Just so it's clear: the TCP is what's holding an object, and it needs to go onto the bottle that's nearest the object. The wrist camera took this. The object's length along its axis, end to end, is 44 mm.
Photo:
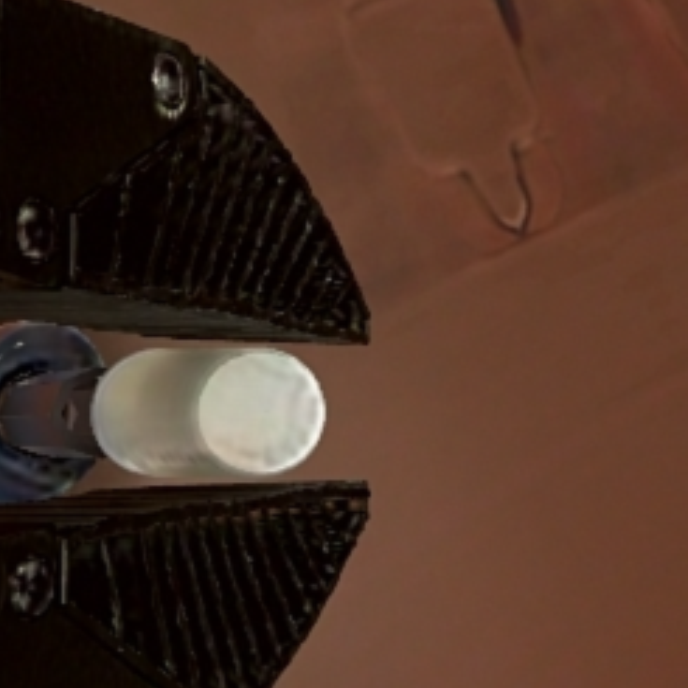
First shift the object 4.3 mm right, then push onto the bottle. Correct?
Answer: No. That move goes the wrong way. Shift the object 4.3 mm left. Then slide it straight on.
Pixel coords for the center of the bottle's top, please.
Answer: (102, 412)
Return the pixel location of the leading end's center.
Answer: (160, 412)
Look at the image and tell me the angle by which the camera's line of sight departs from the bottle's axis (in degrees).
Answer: 12
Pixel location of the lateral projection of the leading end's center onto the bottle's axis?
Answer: (126, 411)
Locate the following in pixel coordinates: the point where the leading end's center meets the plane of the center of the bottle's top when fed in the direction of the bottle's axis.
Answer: (135, 413)
